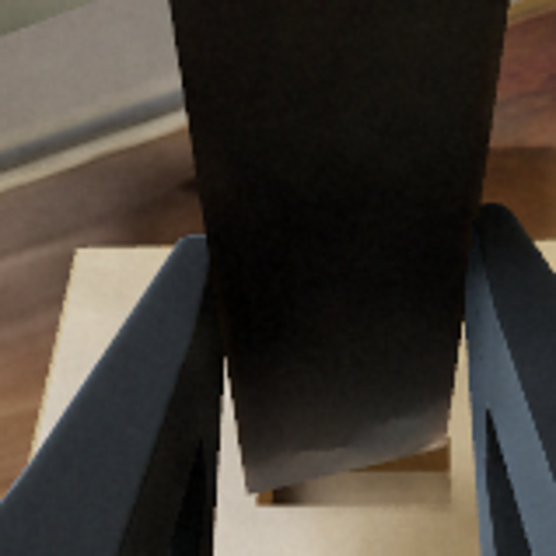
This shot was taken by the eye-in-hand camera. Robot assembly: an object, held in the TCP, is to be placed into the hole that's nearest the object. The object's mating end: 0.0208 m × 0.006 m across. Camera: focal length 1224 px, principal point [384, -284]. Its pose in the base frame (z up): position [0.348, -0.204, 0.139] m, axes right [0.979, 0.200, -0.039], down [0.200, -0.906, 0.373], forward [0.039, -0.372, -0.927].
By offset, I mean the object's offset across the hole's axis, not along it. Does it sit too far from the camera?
No.
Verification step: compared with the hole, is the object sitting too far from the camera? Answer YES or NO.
NO
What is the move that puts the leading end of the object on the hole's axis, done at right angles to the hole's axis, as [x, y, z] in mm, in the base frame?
[-0.6, 0.8, -3.0]
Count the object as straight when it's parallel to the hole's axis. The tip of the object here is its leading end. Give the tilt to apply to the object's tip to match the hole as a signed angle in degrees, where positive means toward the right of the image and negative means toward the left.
+5.4°
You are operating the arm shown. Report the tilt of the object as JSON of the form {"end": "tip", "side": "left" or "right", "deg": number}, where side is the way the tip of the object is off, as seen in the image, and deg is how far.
{"end": "tip", "side": "left", "deg": 5.4}
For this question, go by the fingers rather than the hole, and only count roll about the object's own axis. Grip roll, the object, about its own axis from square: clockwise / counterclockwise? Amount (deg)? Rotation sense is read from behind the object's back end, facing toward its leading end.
12.0° counterclockwise
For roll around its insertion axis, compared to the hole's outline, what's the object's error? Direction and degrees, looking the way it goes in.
Counterclockwise 14.8°
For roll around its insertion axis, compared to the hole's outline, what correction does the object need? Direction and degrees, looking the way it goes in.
Clockwise 14.8°
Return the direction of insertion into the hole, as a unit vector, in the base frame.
[0.25, -0.92, -0.29]
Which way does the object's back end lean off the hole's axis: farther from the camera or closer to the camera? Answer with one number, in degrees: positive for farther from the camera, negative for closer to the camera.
-1.6
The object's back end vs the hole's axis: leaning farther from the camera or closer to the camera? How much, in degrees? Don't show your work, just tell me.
1.6° closer
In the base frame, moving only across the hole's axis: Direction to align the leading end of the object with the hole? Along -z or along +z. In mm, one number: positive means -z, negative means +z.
3.0
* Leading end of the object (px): [341, 441]
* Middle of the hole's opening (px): [354, 470]
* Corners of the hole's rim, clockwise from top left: [262, 437], [449, 435], [451, 505], [255, 506]
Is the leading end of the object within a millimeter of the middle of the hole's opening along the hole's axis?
No
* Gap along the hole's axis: 16.9 mm
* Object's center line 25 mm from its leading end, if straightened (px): [315, 329]
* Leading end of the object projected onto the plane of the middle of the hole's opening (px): [356, 502]
